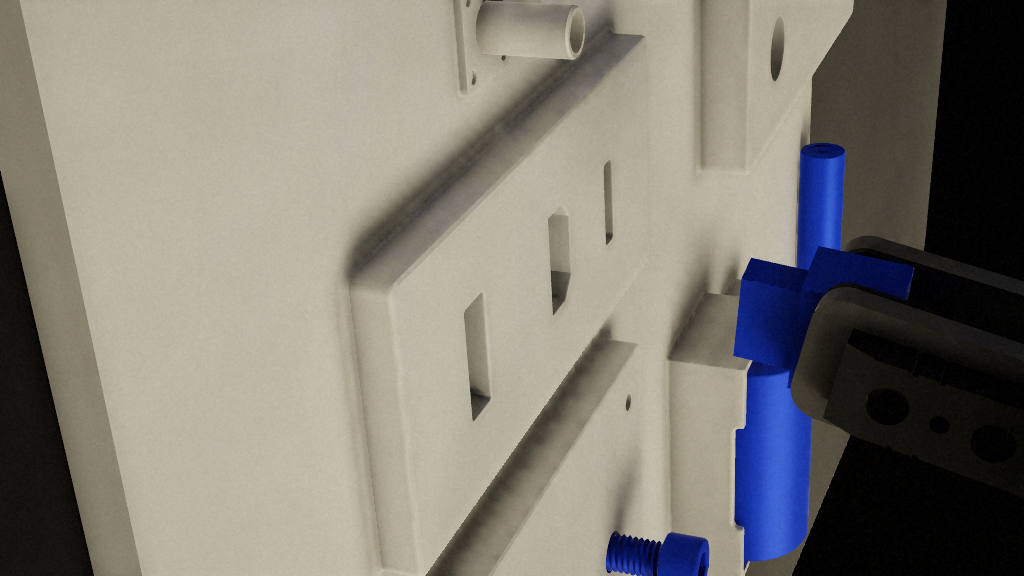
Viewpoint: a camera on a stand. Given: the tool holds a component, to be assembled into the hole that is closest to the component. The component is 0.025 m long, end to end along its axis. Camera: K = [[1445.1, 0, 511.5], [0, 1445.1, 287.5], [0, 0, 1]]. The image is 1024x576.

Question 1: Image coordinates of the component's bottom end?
(743, 303)

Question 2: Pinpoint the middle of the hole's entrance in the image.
(561, 256)

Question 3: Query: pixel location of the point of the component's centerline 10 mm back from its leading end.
(802, 317)

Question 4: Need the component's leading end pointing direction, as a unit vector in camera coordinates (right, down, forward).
[-0.93, -0.22, 0.30]

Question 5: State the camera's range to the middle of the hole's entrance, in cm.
25.6 cm

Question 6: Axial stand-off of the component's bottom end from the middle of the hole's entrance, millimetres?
34.0 mm

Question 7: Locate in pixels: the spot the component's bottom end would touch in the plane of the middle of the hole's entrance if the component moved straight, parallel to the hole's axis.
(552, 280)

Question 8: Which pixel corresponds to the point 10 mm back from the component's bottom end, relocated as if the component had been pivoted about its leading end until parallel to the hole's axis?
(803, 311)

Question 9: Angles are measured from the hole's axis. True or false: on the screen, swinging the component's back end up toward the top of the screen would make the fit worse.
False

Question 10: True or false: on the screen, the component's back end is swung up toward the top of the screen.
False

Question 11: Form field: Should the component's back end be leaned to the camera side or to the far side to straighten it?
The back end should be leaned 3° to the camera side.

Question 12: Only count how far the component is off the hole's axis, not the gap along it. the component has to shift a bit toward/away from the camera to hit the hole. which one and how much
away, 3.0 mm

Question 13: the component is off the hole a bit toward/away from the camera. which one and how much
toward, 3.0 mm
